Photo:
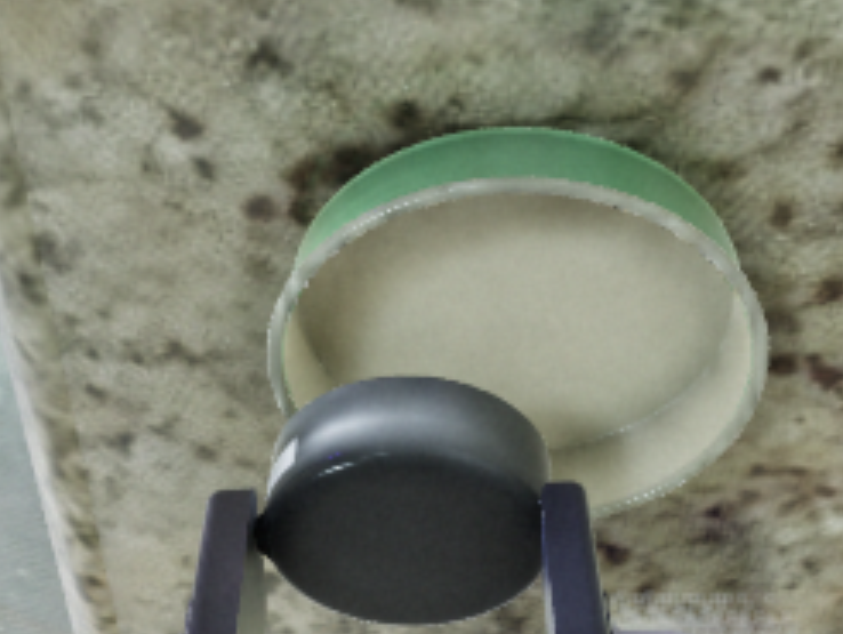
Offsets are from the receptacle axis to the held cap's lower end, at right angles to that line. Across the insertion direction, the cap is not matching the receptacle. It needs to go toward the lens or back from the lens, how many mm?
Toward the lens, 6.5 mm.
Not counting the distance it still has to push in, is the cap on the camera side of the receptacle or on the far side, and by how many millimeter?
On the far side, 6.5 mm.
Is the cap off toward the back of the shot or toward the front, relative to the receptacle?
Toward the back
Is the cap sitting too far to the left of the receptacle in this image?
Yes
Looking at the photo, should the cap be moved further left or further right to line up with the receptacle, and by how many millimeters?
Further right, 15.1 mm
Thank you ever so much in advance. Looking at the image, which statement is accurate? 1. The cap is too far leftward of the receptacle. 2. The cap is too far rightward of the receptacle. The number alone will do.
1
